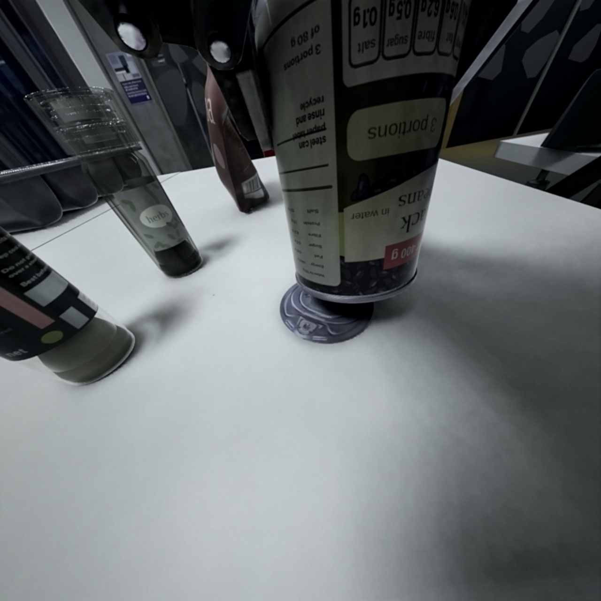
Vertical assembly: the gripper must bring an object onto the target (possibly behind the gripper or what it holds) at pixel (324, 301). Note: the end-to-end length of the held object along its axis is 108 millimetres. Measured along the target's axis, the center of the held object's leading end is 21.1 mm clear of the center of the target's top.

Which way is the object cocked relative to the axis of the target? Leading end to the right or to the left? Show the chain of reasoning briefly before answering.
Leading end at (351, 270)
50 mm back along its center line: (351, 183)
If it were straight, that would be at (356, 186)
The difference has a component of 3.9 px to the left
At about 2.08 px/mm, that's 3.9 / 2.08 = 1.9 mm
Its rear end leans asin(1.9 / 50) = 2° that way, so its leading end points to the right
=> right
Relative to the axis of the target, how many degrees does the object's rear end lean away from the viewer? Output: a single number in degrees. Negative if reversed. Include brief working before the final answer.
If it were straight, the object would be seen about 54° from end-on
It's seen about 63° from end-on
Its rear end leans 63 - 54 = 9° away from the viewer, so its leading end points toward the viewer
=> 9
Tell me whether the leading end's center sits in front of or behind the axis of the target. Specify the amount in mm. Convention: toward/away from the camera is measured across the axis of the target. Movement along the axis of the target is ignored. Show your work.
Leading end at (351, 270), target at (324, 301)
Gap along the axis ≈ 21.1 mm
Pushed straight on, it lands at (350, 293)
Its miss has a component of 7.3 px away from the viewer
Scale that way ≈ 0.95 px/mm
Offset = 7.3 / 0.95 = 7.7 mm
=> 7.7 mm behind
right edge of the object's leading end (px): (413, 266)
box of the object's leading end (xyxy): [296, 249, 416, 303]
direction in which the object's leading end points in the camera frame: [0.15, 0.82, 0.56]
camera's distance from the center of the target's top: 14.1 cm
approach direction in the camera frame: [0.13, 0.71, 0.69]
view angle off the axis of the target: 45°
